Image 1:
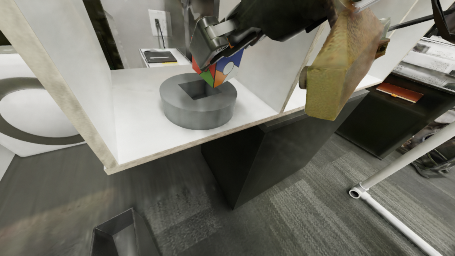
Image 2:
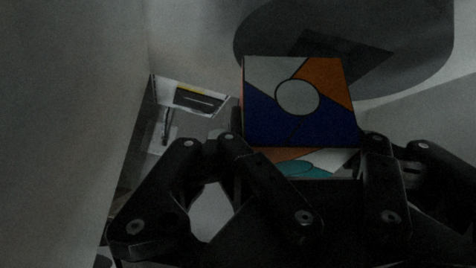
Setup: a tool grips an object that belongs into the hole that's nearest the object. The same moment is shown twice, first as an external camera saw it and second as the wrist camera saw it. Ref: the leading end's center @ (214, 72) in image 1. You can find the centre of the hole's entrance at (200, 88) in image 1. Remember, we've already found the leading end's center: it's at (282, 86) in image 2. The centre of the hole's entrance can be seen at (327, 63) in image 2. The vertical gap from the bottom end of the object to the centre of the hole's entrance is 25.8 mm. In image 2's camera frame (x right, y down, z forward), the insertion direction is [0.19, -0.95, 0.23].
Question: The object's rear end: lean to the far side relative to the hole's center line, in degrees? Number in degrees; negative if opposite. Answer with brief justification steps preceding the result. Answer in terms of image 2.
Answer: If it were straight, the object would be seen about 65° from end-on
It's seen about 53° from end-on
Its rear end leans 65 - 53 = 12° to the near side, so its leading end points to the far side
Answer: -12

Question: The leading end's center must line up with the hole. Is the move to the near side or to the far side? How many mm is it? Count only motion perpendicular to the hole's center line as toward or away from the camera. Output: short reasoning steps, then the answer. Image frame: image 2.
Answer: Image 2: leading end at (282, 86), hole at (327, 63)
Image 1: leading end at (214, 72), hole at (200, 88)
Let g be the gap along the axis, d the offset away from image 2's camera, and s the offset to the right in image 2
s ≈ -27.7 mm
In image 2 it looks 15.8 mm out along the axis: 0.86 g + 0.51 d + 0.04 s = 15.8
In image 1 it looks 25.8 mm across the axis (right is positive): -0.76 d - 0.65 s = 25.8
Solving: g = 25.7 mm, d = -10.3 mm
Answer: 10.3 mm to the far side

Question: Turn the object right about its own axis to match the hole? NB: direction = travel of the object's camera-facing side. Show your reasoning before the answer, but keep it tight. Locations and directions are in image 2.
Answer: Across its leading end, its midline runs from (240, 86) to (325, 87)
Matched to the hole, that would run from (240, 82) to (323, 91)
So it's rolled about 8° left
Answer: yes

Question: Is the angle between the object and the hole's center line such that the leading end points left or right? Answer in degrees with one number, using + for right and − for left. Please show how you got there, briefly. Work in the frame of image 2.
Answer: Leading end at (282, 86)
50 mm back along its center line: (290, 156)
If it were straight, that would be at (271, 159)
The difference has a component of 18.9 px right
At about 1.68 px/mm, that's 18.9 / 1.68 = 11.2 mm
Its rear end leans asin(11.2 / 50) = 13° that way, so its leading end points left
Answer: -13
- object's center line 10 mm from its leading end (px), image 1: (215, 67)
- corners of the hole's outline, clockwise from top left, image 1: (177, 84), (205, 78), (222, 92), (193, 100)
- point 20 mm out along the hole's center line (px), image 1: (200, 77)
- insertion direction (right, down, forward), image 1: [-0.13, 0.73, 0.67]
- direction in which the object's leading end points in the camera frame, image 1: [-0.17, 0.49, 0.86]
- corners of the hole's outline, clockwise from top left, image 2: (304, 28), (396, 52), (344, 89), (276, 72)
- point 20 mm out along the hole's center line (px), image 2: (324, 89)
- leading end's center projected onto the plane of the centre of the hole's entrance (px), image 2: (288, 52)
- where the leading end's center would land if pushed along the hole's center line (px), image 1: (213, 85)
